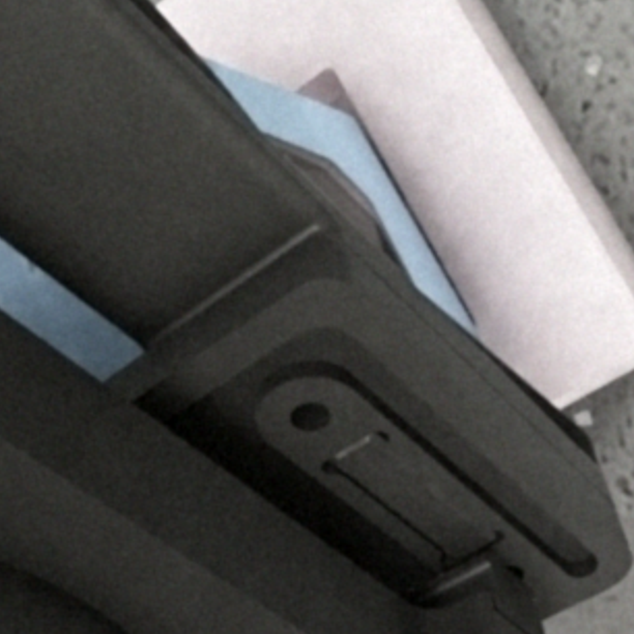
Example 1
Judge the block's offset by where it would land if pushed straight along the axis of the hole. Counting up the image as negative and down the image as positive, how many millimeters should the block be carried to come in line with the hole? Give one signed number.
-9.5 mm

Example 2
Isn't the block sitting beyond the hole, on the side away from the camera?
No

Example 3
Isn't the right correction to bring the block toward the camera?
No
